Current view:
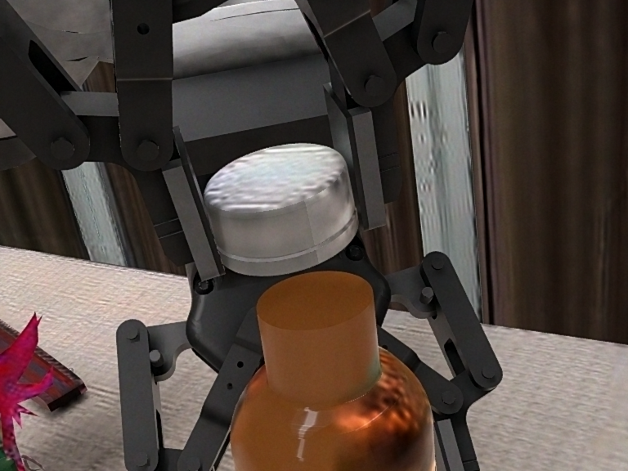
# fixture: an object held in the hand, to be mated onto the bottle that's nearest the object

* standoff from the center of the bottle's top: 20.0 mm
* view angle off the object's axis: 61°
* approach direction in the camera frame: [0.14, 0.90, 0.41]
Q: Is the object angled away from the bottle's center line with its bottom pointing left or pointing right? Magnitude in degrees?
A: right, 4°
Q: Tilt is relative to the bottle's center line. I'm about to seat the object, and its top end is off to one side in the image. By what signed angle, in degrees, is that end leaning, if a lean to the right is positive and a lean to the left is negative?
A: -4°
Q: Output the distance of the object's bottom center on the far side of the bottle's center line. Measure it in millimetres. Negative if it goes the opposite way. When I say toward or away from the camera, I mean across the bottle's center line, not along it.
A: 3.1
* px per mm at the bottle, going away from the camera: 1.7
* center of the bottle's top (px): x=314, y=298
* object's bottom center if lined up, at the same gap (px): x=304, y=236
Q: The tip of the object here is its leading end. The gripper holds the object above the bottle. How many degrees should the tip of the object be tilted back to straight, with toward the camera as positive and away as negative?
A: +6°
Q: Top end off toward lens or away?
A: toward
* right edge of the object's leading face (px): x=358, y=218
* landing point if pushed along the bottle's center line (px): x=298, y=296
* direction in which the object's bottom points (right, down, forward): [0.20, 0.84, 0.50]
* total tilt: 7°
